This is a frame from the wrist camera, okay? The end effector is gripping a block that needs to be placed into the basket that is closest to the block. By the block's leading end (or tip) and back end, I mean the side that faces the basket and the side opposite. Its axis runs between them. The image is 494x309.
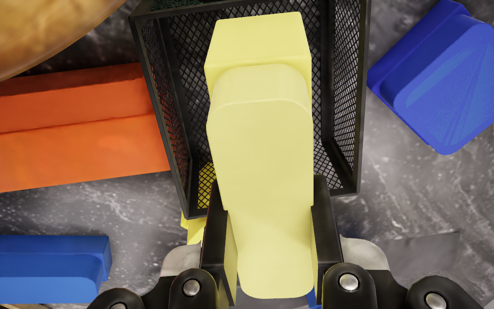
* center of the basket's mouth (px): (263, 120)
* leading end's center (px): (267, 122)
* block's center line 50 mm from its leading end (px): (269, 205)
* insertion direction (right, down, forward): [-0.08, -0.53, 0.84]
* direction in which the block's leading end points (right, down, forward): [0.03, -0.63, 0.78]
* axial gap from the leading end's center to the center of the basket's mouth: 12 mm
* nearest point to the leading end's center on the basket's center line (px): (266, 132)
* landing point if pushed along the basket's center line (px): (264, 111)
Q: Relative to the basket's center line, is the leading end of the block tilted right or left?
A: right
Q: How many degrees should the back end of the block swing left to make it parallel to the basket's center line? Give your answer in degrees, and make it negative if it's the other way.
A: -8
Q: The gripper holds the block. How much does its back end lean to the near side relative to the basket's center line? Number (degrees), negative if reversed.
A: -5
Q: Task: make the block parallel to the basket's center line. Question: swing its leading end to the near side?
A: no
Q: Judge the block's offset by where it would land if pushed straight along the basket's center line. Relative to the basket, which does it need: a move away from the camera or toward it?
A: away
